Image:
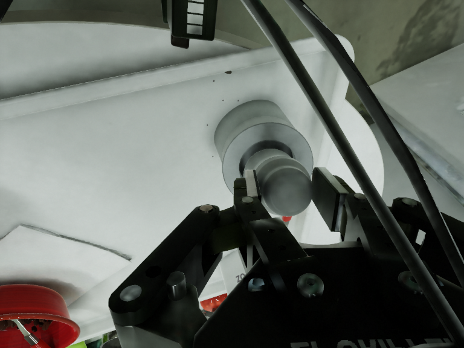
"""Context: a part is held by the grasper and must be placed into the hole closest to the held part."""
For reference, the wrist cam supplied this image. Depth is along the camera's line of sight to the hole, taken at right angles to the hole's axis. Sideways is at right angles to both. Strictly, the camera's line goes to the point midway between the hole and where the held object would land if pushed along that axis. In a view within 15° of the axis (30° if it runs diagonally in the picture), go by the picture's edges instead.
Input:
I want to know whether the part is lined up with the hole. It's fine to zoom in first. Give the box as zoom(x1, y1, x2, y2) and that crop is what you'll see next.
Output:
zoom(160, 60, 360, 260)
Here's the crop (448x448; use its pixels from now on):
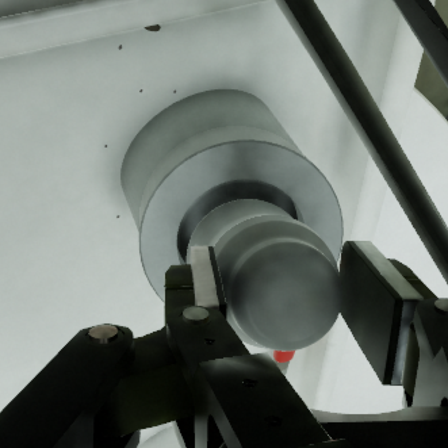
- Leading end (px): [246, 259]
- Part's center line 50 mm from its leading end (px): [273, 284]
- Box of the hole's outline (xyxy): [176, 179, 305, 300]
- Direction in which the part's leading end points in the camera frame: [-0.02, -0.14, 0.99]
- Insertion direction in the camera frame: [-0.03, -0.38, 0.92]
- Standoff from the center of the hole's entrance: 7.1 mm
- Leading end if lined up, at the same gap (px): [244, 249]
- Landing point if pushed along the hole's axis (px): [243, 251]
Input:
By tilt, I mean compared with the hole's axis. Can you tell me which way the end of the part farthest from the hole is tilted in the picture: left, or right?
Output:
Right
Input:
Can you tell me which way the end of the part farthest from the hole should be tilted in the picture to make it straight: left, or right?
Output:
Left
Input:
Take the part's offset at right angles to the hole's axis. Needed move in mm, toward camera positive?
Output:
3.9 mm
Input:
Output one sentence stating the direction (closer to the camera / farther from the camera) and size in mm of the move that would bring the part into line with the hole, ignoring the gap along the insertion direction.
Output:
Move it 3.9 mm closer to the camera.
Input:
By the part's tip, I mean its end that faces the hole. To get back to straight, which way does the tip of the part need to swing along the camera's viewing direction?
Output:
Toward the camera
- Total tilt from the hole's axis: 14.4 deg
